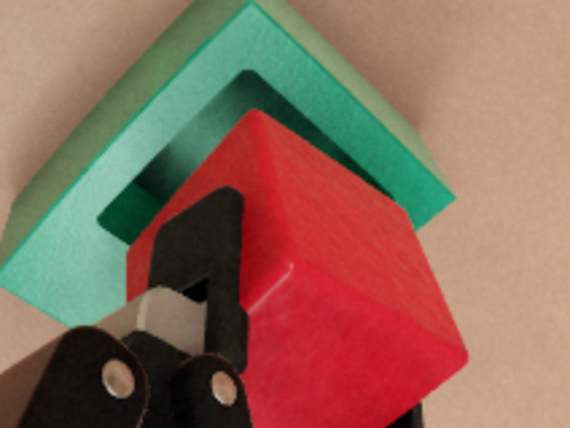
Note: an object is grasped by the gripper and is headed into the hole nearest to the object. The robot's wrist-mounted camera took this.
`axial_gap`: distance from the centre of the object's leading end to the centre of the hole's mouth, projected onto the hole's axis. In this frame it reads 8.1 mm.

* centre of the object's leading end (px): (266, 228)
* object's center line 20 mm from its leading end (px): (278, 287)
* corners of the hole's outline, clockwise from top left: (247, 64), (399, 202), (251, 325), (92, 221)
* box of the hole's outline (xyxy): [92, 64, 399, 325]
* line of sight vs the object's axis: 40°
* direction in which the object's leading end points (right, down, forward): [-0.21, -0.68, 0.70]
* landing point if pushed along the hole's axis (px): (262, 209)
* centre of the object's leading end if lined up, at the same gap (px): (251, 229)
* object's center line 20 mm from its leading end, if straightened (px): (277, 282)
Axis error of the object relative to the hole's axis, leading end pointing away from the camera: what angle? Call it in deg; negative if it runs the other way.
-4
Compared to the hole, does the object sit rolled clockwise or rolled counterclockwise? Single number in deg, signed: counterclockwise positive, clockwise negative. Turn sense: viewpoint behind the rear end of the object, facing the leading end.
+6
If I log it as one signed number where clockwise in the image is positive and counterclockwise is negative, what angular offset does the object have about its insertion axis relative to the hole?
-6°
